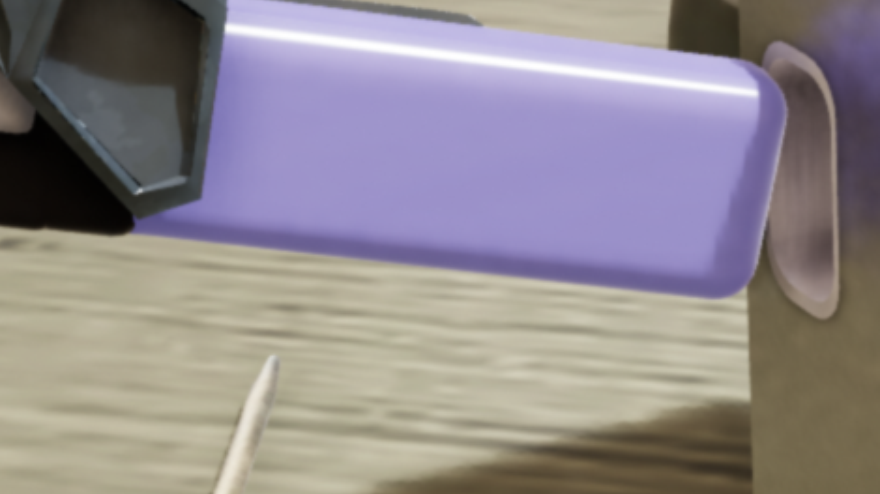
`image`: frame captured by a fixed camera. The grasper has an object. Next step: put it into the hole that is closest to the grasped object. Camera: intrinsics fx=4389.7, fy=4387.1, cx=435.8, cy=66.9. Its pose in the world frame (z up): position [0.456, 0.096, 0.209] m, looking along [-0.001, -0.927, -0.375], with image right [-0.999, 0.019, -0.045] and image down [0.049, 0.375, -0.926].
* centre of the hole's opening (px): (800, 180)
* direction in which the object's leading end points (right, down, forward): [0.97, 0.12, 0.21]
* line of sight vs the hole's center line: 62.9°
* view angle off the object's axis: 73.2°
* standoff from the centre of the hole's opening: 4 mm
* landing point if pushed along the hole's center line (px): (802, 175)

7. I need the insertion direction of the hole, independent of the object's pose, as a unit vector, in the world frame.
[-0.91, -0.42, 0.00]

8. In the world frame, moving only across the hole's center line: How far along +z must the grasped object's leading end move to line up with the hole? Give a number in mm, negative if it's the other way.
-1

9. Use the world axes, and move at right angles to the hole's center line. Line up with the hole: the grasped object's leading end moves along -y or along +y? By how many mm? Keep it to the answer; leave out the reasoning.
0 mm

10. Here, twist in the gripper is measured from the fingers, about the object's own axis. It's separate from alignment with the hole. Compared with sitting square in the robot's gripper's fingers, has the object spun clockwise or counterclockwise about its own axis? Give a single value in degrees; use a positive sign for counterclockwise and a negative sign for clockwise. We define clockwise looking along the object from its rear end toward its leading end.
-7.5

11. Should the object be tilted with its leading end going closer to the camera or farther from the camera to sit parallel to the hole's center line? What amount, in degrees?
farther, 8.8°

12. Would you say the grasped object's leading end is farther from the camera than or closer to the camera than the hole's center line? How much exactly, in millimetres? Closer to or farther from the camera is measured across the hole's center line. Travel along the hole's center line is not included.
closer, 1 mm

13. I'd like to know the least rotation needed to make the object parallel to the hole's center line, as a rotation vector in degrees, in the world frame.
[-6, 13, 16]

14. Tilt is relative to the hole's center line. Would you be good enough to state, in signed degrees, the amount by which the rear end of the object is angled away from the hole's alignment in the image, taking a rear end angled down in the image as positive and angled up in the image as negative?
-19.6°

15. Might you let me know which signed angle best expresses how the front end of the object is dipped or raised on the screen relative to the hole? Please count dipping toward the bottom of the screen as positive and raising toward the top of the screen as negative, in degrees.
+19.6°

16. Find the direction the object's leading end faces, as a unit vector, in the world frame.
[-0.96, -0.14, -0.24]

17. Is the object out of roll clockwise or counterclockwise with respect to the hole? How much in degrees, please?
counterclockwise, 2.4°

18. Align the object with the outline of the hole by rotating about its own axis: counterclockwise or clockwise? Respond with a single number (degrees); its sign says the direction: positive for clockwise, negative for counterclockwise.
2.4
